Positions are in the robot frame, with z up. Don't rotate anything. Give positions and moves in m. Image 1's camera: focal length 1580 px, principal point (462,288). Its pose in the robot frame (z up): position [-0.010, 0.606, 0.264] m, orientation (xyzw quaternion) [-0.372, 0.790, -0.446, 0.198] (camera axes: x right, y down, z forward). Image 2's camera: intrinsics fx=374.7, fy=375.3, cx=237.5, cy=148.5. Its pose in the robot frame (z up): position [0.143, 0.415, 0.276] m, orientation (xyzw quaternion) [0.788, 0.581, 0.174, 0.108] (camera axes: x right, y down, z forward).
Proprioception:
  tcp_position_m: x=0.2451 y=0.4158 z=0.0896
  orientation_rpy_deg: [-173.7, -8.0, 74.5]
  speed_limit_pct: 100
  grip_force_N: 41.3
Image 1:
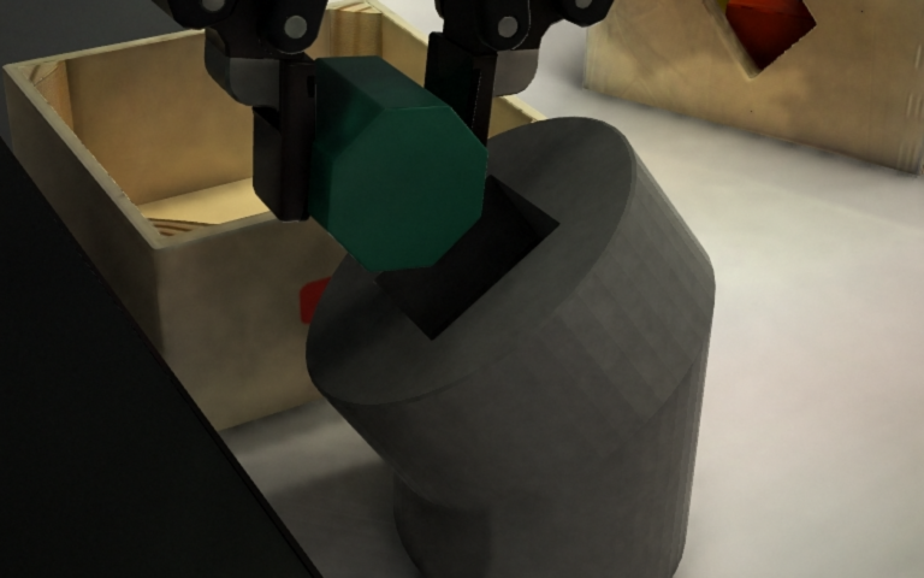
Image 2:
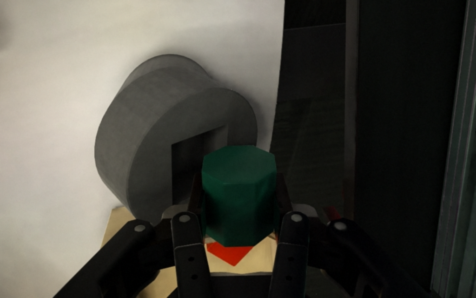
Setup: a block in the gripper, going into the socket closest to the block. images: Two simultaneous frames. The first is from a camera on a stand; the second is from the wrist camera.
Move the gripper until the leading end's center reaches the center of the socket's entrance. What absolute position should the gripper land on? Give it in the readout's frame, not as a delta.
x=0.2366 y=0.4101 z=0.0800

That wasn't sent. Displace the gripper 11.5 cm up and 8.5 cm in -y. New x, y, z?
x=0.2451 y=0.3308 z=0.2046

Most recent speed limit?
100%
